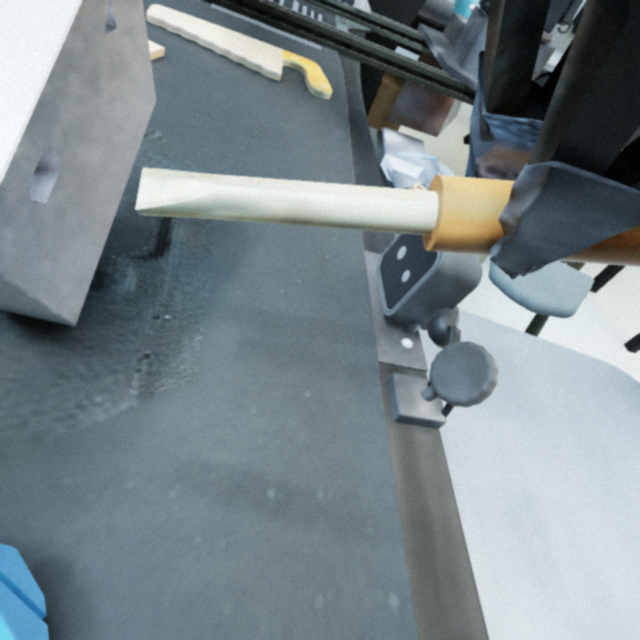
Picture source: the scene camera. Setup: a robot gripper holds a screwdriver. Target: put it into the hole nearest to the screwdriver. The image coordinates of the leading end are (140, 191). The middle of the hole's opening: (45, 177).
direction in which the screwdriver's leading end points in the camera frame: [-1.00, -0.07, -0.02]
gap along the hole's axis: 23.4 mm
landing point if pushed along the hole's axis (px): (42, 161)
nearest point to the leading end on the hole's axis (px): (139, 205)

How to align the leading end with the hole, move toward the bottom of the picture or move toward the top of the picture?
down

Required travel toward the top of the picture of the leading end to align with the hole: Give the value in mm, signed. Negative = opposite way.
-3.6

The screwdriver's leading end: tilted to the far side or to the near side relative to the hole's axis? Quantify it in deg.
9° to the far side

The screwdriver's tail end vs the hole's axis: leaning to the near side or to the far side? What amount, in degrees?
9° to the near side

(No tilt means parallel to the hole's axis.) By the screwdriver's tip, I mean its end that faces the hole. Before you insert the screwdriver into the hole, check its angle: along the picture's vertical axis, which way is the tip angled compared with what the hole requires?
Down

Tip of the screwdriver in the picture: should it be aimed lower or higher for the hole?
higher

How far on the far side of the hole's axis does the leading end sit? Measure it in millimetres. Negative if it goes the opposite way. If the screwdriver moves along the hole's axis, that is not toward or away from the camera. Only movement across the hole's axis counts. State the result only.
-2.8

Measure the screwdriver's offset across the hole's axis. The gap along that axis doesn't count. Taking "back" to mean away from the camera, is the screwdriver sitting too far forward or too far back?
too far forward

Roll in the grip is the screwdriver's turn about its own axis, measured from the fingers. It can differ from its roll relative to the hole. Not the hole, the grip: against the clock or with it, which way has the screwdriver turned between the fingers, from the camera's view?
against

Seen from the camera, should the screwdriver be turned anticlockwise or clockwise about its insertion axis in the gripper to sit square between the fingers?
Clockwise
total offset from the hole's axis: 4.6 mm
